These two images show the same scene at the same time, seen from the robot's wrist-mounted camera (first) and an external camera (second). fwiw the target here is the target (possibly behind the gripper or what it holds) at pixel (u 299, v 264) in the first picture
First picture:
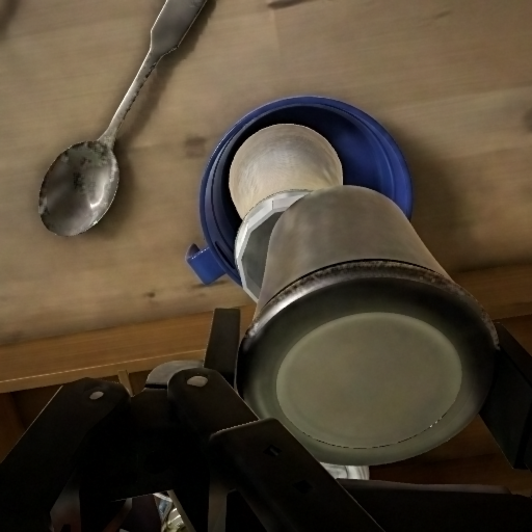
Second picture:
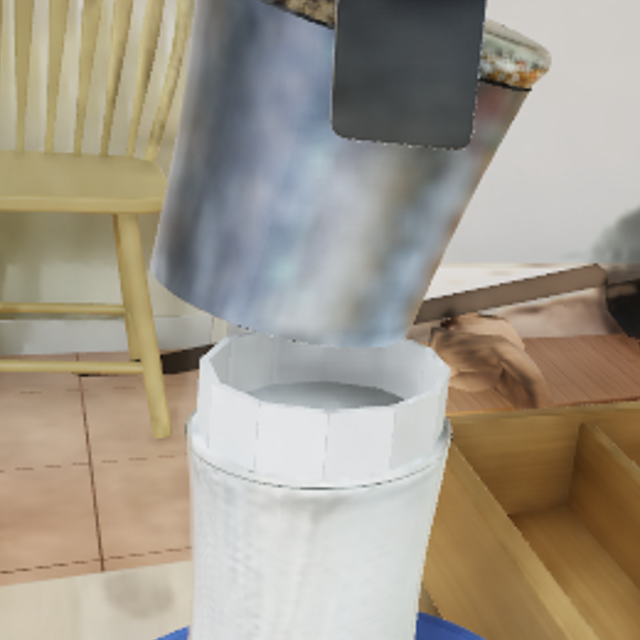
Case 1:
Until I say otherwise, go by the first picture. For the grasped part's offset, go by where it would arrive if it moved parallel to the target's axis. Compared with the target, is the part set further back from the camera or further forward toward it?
Further forward
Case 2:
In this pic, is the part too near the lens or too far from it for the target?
Too near
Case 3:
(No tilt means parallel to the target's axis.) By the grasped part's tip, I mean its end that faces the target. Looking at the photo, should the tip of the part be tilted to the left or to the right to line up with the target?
To the left.
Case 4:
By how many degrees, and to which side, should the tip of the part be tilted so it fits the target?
3° to the left
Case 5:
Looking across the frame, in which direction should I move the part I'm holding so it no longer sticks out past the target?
To the left.
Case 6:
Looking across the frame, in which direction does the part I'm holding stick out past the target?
To the right.
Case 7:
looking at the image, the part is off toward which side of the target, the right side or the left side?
the right side
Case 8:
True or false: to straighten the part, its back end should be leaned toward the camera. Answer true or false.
true
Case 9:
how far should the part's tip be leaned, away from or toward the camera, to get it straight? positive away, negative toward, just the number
+12°
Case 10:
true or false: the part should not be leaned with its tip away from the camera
false
